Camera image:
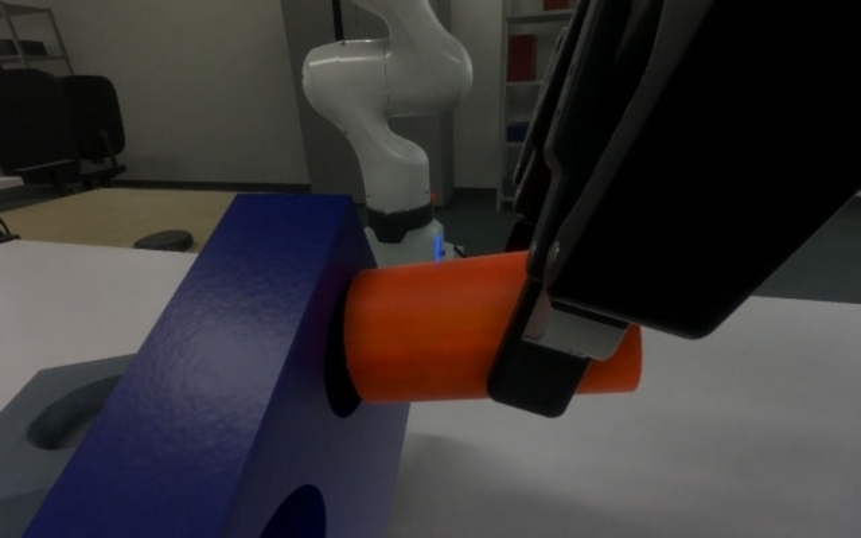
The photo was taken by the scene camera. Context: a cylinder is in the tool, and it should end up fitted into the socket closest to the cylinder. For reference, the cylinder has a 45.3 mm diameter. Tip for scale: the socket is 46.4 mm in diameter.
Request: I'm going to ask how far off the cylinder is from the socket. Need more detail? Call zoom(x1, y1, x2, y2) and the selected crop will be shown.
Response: zoom(260, 200, 550, 490)
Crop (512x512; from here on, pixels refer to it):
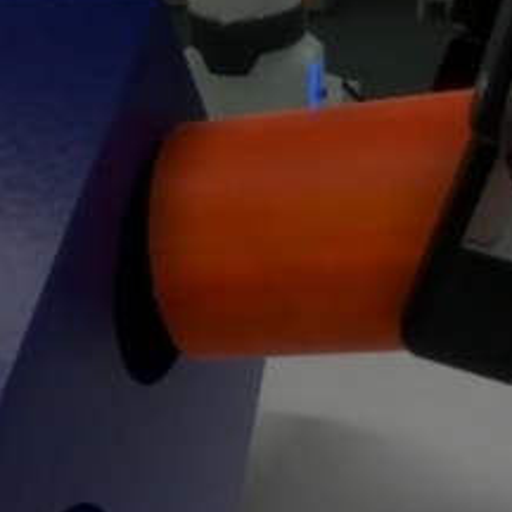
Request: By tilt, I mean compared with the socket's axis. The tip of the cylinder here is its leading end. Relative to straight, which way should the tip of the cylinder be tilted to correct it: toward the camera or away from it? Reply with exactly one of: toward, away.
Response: toward
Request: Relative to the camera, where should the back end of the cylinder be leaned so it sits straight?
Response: Away from the camera
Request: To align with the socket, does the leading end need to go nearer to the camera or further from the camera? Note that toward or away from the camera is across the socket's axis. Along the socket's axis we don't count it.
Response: Nearer
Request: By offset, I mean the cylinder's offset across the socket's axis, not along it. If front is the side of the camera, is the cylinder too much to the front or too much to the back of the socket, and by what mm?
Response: Too much to the back, 3 mm.
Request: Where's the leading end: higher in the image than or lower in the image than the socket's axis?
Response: Higher
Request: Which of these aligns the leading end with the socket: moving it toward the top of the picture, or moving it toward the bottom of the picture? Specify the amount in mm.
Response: 4 mm down
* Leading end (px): [195, 238]
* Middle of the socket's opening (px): [168, 256]
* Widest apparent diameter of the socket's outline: 251 px
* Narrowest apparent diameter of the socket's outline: 89 px
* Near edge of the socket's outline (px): [116, 254]
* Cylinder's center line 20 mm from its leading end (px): [294, 230]
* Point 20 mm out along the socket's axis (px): [269, 265]
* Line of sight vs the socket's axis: 69 degrees
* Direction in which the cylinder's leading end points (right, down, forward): [-0.97, 0.11, 0.20]
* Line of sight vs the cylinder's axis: 69 degrees
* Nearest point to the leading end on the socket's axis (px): [188, 258]
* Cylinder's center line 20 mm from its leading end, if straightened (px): [295, 246]
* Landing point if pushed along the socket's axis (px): [176, 236]
